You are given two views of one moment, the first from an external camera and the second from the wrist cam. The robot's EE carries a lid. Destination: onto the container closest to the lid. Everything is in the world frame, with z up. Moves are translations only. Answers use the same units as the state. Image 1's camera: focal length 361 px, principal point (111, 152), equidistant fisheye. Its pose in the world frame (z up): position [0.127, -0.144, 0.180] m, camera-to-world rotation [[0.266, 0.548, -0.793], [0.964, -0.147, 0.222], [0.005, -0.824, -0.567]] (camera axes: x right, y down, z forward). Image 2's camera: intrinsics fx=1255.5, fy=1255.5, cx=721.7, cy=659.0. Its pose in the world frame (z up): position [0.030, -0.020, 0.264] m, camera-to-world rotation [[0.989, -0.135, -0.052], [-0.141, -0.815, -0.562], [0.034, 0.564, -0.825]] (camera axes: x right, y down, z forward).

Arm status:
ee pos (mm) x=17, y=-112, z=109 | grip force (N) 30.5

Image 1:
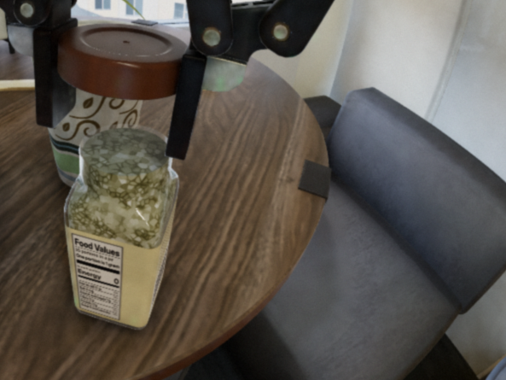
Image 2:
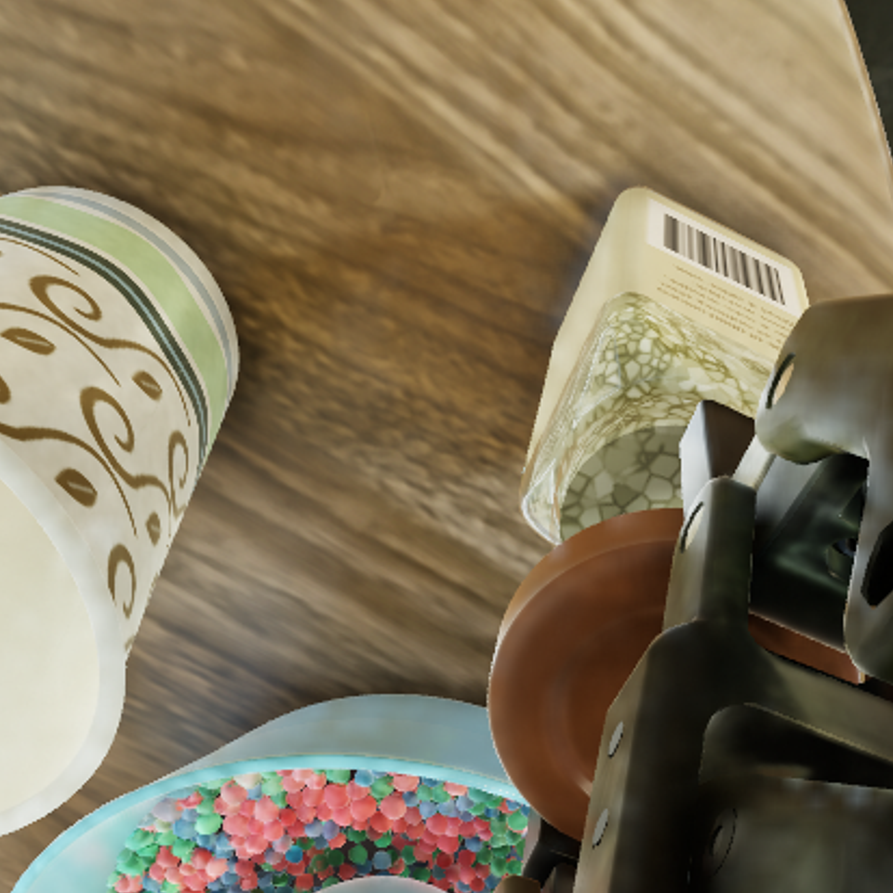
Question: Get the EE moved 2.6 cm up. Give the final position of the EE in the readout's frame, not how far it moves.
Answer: x=17, y=-112, z=135

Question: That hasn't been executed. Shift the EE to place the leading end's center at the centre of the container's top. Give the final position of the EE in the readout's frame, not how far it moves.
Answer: x=18, y=-110, z=78
